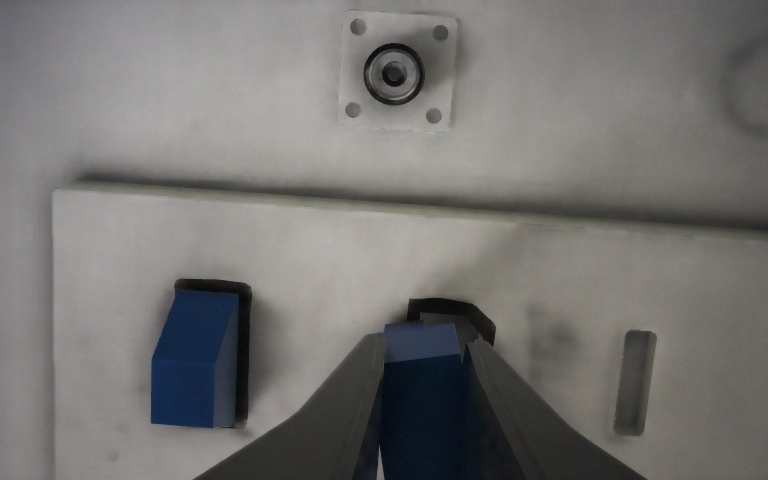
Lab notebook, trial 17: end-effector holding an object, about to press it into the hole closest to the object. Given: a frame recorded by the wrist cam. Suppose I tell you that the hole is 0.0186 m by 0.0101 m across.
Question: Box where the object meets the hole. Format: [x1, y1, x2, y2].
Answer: [330, 240, 570, 480]
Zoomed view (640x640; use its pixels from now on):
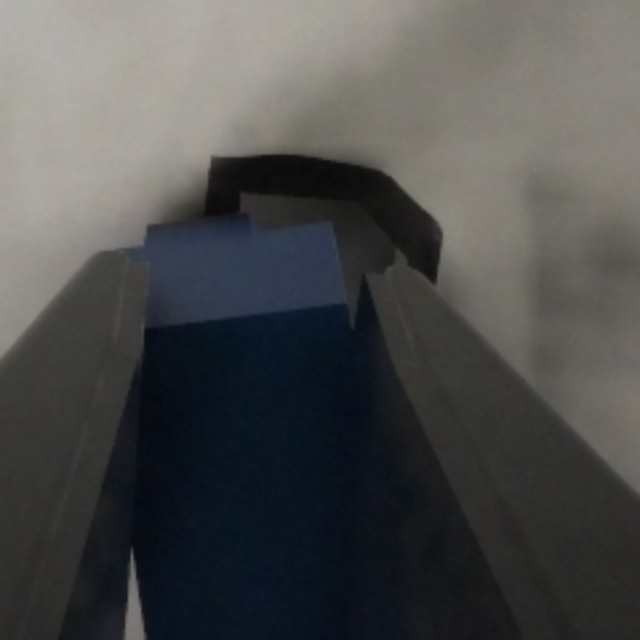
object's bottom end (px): [245, 362]
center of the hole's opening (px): [314, 351]
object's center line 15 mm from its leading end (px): [249, 454]
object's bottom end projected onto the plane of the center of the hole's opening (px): [244, 350]
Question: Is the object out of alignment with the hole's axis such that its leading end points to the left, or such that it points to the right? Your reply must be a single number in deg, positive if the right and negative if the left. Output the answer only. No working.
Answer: -0.5
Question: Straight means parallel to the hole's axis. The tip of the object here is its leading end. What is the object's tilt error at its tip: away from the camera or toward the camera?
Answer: The tip is off by 2.4° away from the camera.
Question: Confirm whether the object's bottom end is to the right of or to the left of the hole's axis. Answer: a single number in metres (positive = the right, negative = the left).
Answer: -0.0040
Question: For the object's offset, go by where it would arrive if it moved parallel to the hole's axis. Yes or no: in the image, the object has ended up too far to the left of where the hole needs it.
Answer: Yes
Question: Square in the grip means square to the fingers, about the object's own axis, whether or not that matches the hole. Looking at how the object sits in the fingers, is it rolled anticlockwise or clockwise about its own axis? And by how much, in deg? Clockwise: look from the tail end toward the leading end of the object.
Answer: 11.4° anticlockwise
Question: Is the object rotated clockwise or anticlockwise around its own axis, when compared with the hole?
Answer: anticlockwise
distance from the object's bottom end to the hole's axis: 0.0040 m
